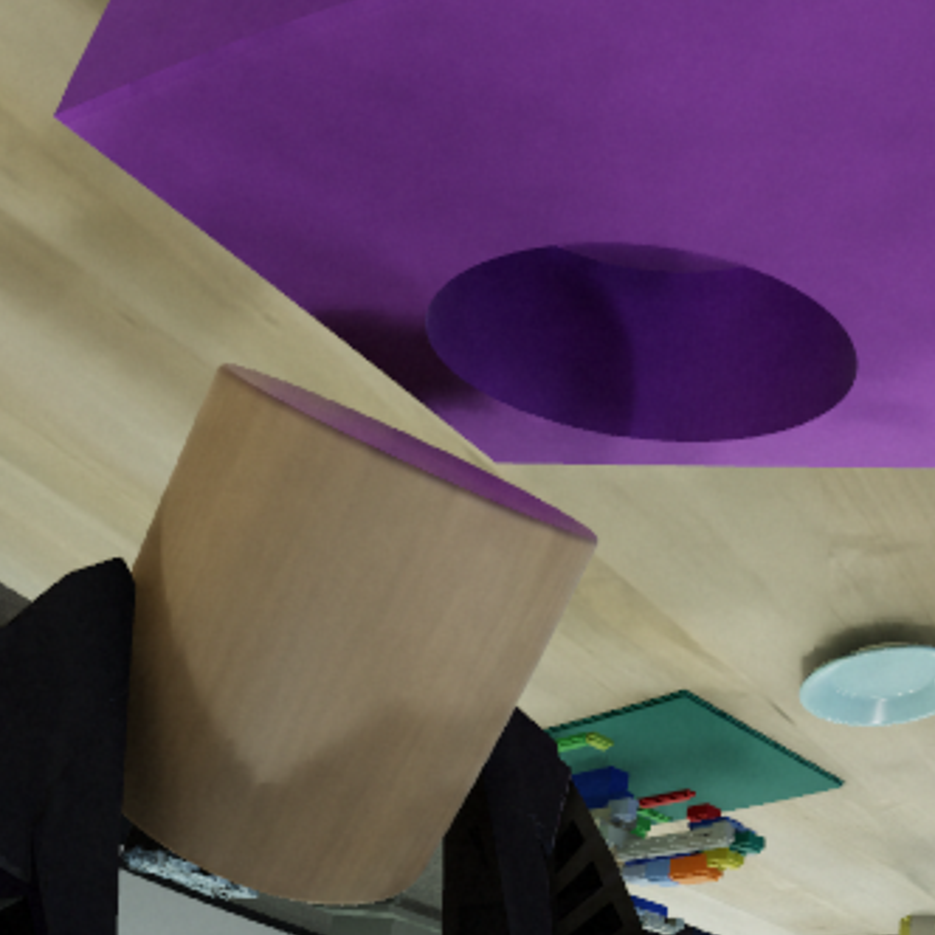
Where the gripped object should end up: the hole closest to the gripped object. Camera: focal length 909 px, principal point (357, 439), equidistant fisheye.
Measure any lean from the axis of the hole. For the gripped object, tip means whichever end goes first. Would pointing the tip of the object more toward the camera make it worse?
Yes

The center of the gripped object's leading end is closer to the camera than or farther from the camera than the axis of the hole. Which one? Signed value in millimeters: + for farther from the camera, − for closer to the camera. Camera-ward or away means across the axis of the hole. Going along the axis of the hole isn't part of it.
6.3
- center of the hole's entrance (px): (639, 362)
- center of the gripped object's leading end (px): (412, 446)
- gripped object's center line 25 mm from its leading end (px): (338, 604)
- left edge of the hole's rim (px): (425, 327)
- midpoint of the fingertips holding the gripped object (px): (294, 624)
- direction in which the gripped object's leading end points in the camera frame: [0.42, -0.91, -0.08]
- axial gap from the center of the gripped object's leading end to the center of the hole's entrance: 15.7 mm
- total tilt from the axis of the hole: 25 deg
